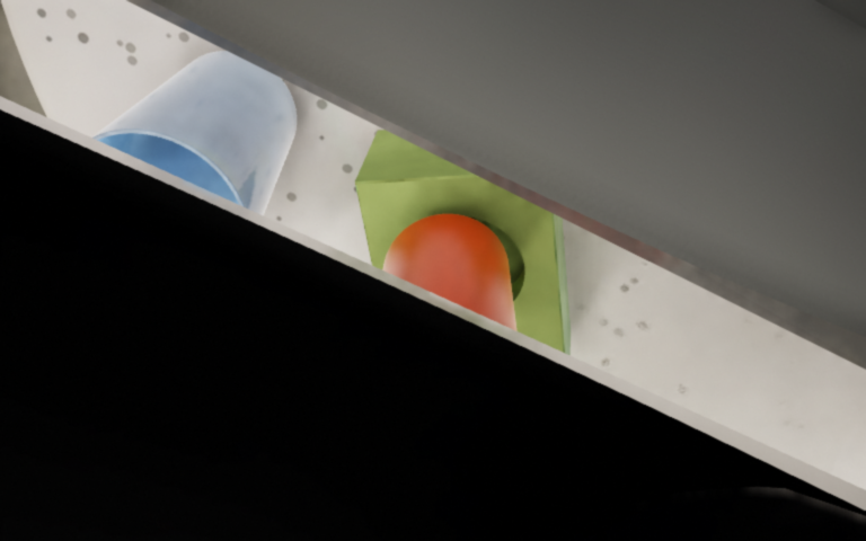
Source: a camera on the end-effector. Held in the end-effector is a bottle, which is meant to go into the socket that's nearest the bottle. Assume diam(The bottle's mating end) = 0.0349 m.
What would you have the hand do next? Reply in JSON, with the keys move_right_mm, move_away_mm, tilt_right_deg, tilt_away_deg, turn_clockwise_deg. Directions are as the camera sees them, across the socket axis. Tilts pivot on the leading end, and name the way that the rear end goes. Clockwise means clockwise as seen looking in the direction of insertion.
{"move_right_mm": 4.2, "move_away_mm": 4.0, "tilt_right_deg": -9, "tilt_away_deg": 12, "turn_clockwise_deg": 0}
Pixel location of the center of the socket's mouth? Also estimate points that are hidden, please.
(461, 270)
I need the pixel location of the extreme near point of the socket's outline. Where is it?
(473, 217)
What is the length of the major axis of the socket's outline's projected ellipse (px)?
127
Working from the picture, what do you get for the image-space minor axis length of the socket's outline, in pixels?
103
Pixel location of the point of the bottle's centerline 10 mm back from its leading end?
(448, 285)
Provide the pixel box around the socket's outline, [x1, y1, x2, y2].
[399, 216, 524, 320]
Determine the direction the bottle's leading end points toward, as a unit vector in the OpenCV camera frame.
[-0.04, -0.40, 0.91]
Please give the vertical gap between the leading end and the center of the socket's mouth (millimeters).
7.6
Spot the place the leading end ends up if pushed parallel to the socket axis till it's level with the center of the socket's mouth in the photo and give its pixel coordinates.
(449, 255)
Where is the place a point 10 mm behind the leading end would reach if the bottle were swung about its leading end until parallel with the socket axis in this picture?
(441, 290)
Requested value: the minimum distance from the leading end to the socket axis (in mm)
5.8
